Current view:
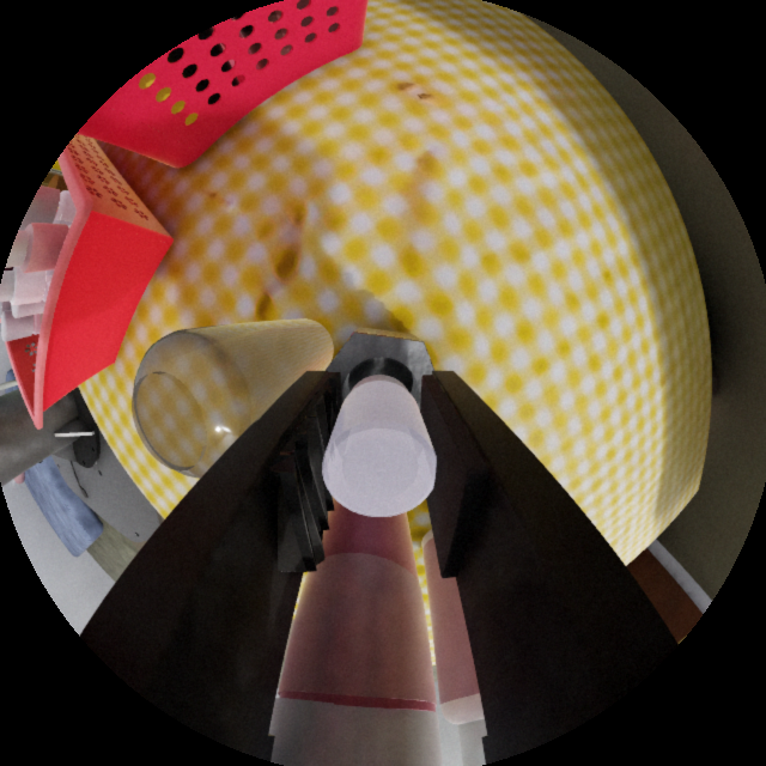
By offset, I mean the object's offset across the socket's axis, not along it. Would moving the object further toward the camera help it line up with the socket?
Yes
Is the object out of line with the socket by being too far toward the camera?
No
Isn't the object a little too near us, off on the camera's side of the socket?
No
